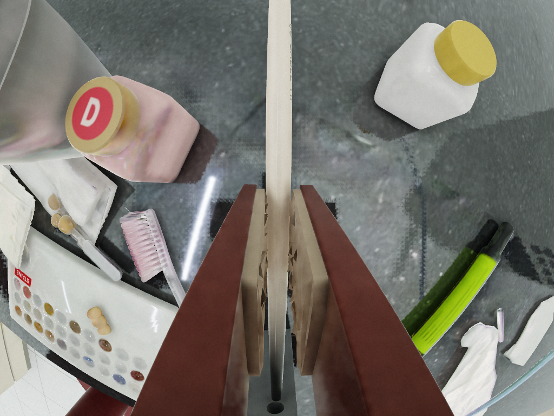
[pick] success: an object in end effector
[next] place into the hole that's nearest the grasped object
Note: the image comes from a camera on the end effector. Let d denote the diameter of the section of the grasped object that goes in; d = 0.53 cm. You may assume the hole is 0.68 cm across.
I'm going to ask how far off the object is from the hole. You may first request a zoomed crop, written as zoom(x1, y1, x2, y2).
zoom(220, 316, 320, 416)
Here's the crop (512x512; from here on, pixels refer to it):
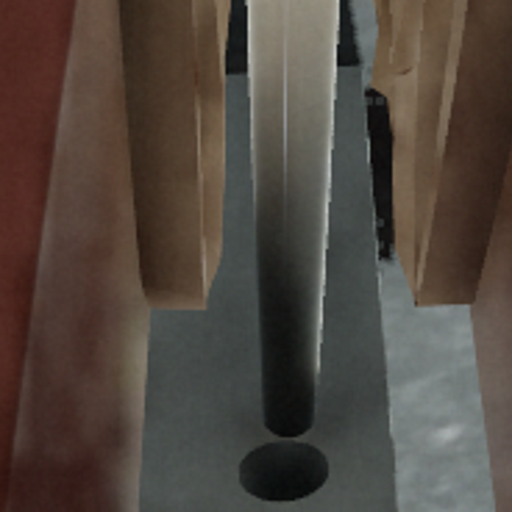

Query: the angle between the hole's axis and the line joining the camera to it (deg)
43

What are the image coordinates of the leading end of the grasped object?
[288, 427]

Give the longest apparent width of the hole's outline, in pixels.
92

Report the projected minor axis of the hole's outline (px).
61

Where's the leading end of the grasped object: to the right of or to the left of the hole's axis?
right

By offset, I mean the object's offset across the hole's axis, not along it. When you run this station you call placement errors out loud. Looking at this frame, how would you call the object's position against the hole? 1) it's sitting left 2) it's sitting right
2

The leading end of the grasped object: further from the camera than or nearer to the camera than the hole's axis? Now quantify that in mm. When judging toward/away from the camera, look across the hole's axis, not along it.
4.6 mm further

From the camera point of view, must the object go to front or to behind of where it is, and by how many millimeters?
To front, 4.6 mm

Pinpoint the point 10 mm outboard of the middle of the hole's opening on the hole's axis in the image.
[270, 382]

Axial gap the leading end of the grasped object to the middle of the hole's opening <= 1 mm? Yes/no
yes

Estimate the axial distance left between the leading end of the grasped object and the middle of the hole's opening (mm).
0.3

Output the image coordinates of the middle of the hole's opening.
[283, 470]

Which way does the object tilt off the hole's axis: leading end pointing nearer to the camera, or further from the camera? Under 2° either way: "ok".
further

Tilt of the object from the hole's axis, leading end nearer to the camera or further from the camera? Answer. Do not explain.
further

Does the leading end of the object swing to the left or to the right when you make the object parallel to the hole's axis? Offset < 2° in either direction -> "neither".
right

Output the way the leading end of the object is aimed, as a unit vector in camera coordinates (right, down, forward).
[-0.01, 0.97, 0.23]

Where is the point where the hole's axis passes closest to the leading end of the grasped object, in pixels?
[283, 468]

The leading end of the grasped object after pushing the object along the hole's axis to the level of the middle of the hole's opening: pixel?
[288, 430]

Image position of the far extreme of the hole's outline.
[279, 441]
